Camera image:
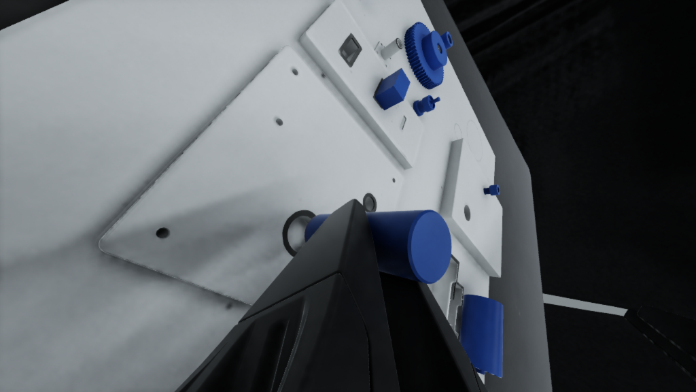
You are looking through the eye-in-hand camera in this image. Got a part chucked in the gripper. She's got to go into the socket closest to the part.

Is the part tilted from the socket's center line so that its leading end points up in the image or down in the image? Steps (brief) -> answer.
Leading end at (322, 234)
30 mm back along its center line: (373, 239)
If it were straight, that would be at (381, 233)
The difference has a component of 5.7 px down in the image
At about 3.42 px/mm, that's 5.7 / 3.42 = 1.7 mm
Its tail end leans asin(1.7 / 30) = 3° that way, so its leading end points up in the image
Final answer: up
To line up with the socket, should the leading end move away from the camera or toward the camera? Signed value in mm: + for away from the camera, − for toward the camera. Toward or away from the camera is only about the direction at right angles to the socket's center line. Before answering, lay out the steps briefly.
Leading end at (322, 234), socket at (304, 234)
Gap along the axis ≈ 16.8 mm
Pushed straight in, it lands at (300, 234)
Its miss has a component of 3.5 px toward the camera
Scale that way ≈ 1.9 px/mm
Offset = 3.5 / 1.9 = 1.8 mm
Final answer: 1.8
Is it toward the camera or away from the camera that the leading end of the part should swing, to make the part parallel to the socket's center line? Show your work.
If it were straight, the part would be seen about 36° from end-on
It's seen about 30° from end-on
Its tail end leans 36 - 30 = 6° toward the camera, so its leading end points away from the camera
Final answer: toward
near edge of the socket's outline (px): (287, 234)
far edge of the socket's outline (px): (319, 234)
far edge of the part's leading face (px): (339, 234)
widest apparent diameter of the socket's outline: 38 px
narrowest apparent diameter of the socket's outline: 32 px
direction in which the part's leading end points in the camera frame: [-0.59, 0.09, 0.81]
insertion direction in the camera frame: [-0.67, 0.13, 0.73]
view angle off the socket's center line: 31 deg
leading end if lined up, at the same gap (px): (326, 234)
